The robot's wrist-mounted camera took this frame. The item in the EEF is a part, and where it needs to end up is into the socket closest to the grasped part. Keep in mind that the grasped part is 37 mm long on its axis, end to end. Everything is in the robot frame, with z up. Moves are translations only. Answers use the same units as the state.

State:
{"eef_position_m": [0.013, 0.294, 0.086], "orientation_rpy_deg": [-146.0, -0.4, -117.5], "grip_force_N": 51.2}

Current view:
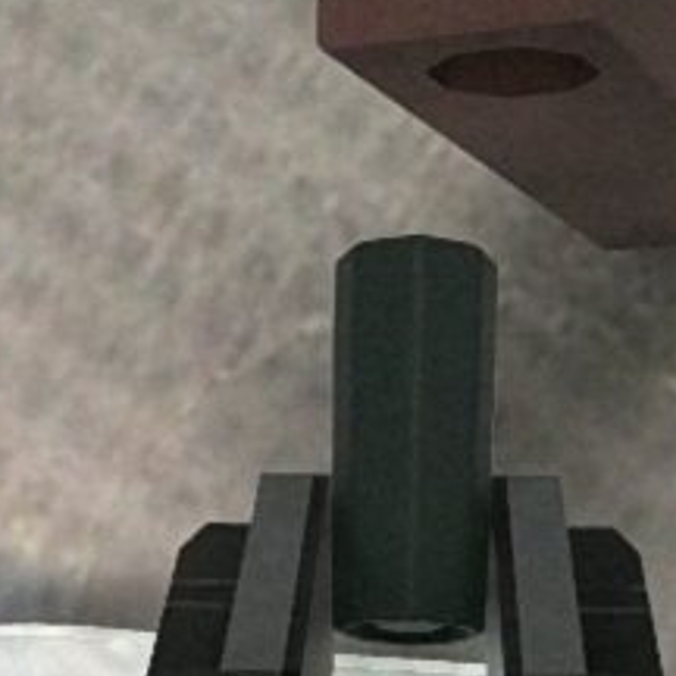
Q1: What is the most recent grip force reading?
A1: 51.2 N

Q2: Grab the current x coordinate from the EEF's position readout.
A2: 0.013 m
